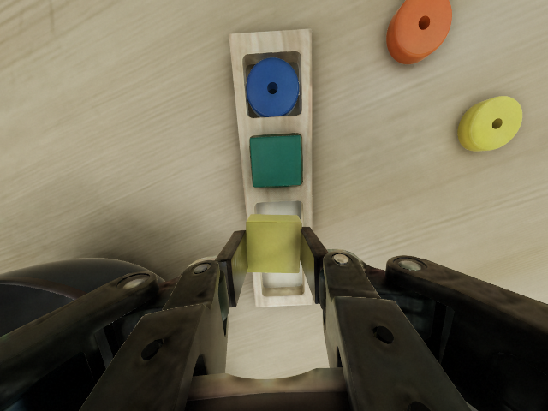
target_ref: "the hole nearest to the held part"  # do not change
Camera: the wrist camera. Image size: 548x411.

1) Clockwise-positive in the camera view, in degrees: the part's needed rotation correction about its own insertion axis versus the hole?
-4°
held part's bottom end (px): (273, 237)
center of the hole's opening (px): (279, 224)
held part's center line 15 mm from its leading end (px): (273, 247)
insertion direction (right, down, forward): [0.00, -0.23, 0.97]
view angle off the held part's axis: 22°
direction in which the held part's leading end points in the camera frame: [0.00, -0.19, 0.98]
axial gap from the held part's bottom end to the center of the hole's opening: 25.9 mm
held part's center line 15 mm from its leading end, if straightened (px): (273, 247)
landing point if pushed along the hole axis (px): (273, 224)
